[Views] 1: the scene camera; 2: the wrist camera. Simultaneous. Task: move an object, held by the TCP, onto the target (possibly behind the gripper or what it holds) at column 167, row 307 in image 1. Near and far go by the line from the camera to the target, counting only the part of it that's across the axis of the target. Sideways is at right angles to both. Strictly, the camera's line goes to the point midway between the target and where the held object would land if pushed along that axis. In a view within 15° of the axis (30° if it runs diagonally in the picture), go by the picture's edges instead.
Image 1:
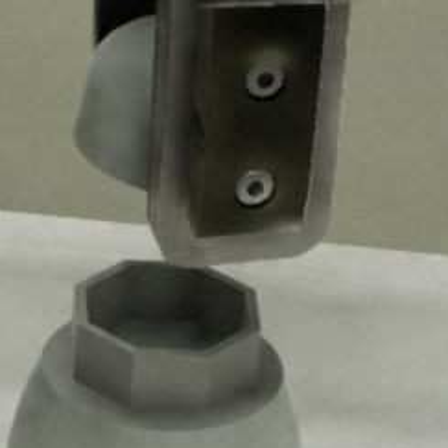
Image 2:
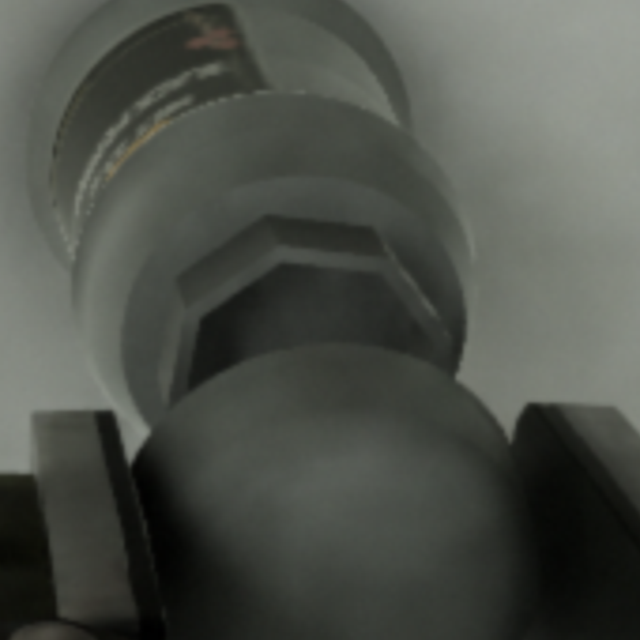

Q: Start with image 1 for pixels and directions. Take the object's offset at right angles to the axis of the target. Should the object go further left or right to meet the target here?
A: left
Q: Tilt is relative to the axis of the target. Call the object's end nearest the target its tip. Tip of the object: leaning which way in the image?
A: Left
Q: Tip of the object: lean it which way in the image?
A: Right
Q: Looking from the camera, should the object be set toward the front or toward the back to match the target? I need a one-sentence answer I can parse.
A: It should be set toward the back.
